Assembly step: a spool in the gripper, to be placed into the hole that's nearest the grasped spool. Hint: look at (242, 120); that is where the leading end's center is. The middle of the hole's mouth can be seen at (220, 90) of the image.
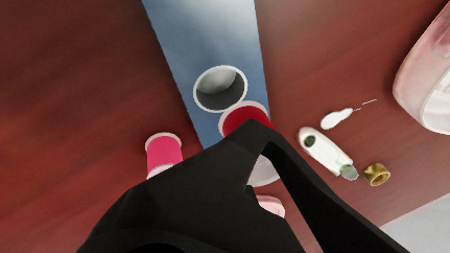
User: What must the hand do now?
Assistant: Shift the spool 3.7 mm to the left and 1.4 mm toward the viewer. Then push it straight in.
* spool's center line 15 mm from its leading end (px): (253, 144)
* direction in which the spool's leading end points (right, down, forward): [-0.27, -0.65, 0.72]
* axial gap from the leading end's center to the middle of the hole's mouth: 25.2 mm
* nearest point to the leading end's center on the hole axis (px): (234, 122)
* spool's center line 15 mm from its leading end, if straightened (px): (253, 144)
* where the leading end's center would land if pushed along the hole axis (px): (228, 89)
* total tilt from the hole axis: 0°
